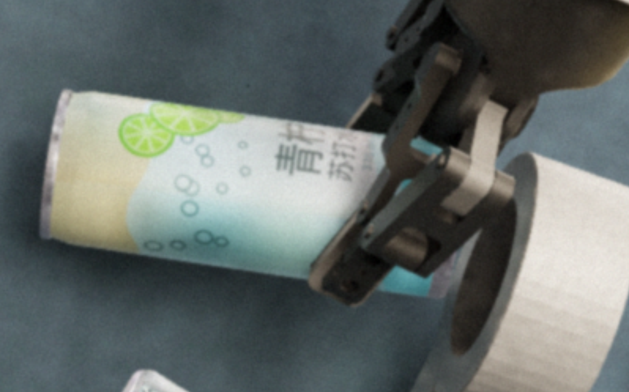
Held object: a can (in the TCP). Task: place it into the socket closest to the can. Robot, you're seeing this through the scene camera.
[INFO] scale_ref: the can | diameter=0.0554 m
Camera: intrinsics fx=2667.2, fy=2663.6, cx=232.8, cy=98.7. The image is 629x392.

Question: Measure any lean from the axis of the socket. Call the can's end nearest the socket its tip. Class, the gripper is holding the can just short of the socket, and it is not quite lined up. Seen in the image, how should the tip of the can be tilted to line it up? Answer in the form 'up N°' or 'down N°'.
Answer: down 11°

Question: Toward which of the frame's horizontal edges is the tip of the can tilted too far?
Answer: Toward the top edge

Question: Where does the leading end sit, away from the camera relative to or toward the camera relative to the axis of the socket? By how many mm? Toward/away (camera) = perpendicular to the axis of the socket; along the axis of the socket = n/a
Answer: Hard to tell from this view: somewhere between 25 mm away and 36 mm away. I'd look again from closer, or from another side.

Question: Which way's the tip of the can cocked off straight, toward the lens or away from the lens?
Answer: Toward

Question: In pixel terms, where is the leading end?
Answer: (455, 223)

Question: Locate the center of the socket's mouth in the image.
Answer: (483, 276)

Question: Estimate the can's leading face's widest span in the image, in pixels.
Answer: 152 px

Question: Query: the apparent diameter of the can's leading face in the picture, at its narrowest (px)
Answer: 11 px

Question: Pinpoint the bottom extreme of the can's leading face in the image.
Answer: (444, 298)

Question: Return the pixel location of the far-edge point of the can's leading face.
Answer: (450, 220)

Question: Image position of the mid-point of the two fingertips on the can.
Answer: (343, 225)

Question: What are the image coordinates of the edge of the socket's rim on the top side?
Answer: (510, 195)

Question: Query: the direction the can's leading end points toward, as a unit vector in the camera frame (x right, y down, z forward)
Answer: [0.99, 0.15, -0.02]

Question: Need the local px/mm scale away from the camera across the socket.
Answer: 0.7

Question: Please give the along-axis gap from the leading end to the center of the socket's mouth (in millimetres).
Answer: 9 mm

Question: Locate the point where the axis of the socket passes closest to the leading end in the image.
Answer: (458, 267)

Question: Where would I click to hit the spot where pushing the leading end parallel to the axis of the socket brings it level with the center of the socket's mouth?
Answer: (478, 231)

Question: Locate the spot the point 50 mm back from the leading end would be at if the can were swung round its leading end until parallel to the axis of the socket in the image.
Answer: (325, 178)
